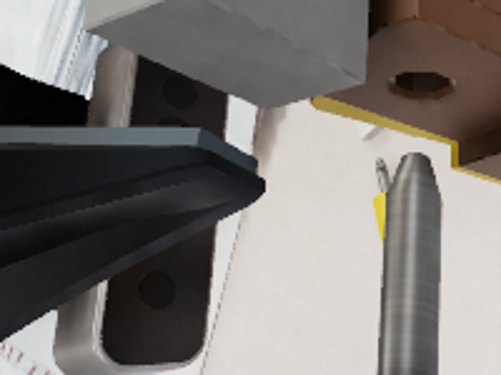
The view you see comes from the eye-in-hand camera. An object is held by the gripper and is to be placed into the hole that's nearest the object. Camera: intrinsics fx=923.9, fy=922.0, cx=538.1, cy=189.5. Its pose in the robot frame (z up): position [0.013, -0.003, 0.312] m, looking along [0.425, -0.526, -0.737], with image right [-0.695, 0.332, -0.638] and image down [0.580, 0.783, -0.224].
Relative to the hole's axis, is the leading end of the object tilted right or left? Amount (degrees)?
right, 1 degree
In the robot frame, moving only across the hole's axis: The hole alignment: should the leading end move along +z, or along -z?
-z
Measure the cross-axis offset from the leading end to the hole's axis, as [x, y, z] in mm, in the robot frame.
[1.6, -0.7, -2.4]
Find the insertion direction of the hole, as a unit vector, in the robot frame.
[-0.41, -0.91, 0.00]
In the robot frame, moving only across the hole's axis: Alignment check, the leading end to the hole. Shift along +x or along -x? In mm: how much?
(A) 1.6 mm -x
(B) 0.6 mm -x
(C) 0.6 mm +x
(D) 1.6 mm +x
D
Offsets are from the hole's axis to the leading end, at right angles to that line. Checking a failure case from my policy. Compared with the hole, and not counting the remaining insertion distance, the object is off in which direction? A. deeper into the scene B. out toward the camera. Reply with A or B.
B
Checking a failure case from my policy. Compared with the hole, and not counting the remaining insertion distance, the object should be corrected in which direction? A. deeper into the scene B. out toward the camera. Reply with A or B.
A
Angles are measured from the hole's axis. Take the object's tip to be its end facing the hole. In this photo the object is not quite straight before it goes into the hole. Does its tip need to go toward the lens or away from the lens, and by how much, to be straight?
Toward the lens, 6°
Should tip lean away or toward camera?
toward
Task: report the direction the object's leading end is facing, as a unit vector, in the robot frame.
[-0.35, -0.93, -0.08]
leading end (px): (415, 157)
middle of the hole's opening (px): (421, 85)
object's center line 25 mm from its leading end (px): (408, 352)
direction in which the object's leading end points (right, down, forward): [-0.02, -0.92, 0.40]
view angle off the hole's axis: 66 degrees
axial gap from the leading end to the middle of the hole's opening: 11.2 mm
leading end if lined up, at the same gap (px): (420, 165)
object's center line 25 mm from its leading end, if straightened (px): (411, 356)
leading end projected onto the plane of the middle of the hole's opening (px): (417, 76)
